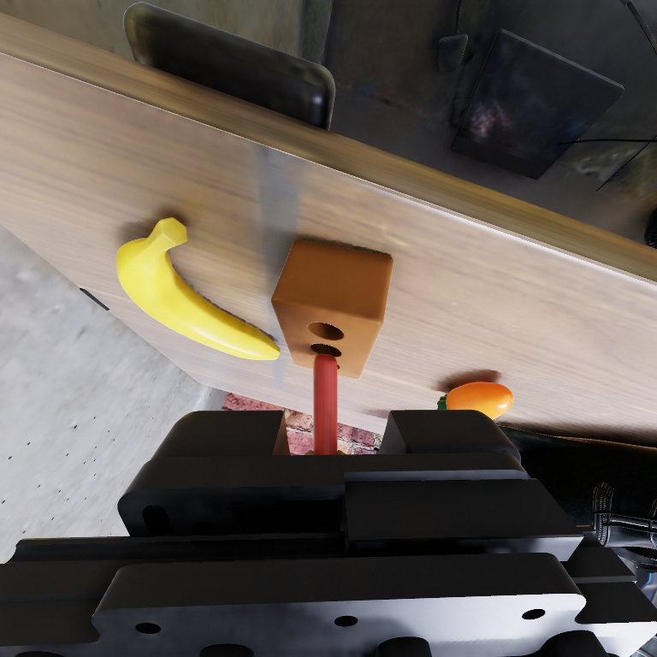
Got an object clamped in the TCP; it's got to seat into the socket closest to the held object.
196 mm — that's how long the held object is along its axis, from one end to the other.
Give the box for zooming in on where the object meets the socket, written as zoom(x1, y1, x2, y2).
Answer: zoom(240, 330, 380, 470)
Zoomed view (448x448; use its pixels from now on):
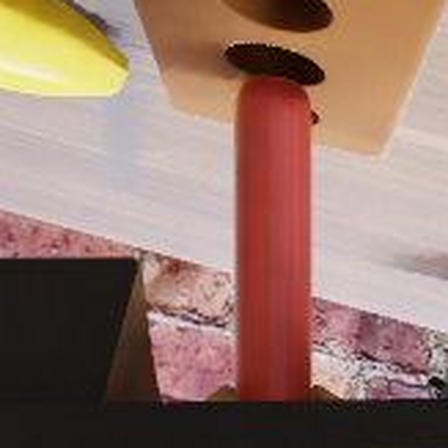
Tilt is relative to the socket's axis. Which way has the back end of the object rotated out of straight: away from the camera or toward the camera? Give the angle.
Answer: Away from the camera, 4.9°
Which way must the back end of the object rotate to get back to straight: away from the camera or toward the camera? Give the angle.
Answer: Toward the camera, 4.9°
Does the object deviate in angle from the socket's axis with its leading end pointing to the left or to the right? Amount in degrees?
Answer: Left, 10.1°
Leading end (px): [272, 78]
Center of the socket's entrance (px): [274, 65]
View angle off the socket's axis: 69.4°
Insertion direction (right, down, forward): [0.23, -0.87, 0.43]
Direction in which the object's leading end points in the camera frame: [0.07, -0.94, 0.35]
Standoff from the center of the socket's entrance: 1.9 mm
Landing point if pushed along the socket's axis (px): [274, 69]
